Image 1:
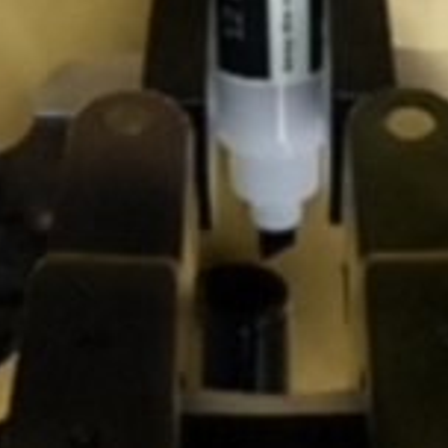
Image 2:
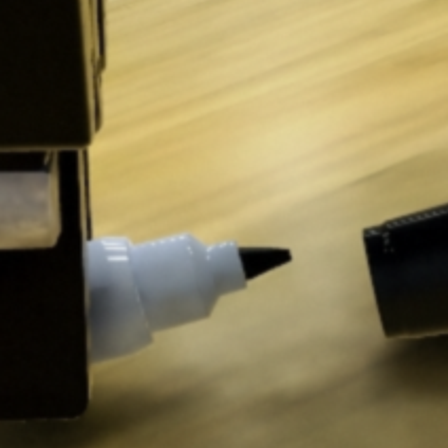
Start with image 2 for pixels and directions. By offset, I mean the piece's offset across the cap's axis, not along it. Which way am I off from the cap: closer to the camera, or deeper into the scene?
Deeper into the scene.
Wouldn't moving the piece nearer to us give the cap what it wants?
Yes
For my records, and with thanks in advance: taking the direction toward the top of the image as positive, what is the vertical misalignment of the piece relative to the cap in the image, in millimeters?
+6.5 mm
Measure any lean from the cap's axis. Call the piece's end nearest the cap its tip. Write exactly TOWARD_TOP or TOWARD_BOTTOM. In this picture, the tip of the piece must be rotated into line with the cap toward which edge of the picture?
TOWARD_BOTTOM
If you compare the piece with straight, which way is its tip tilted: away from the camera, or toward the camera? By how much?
Away from the camera, 4 degrees
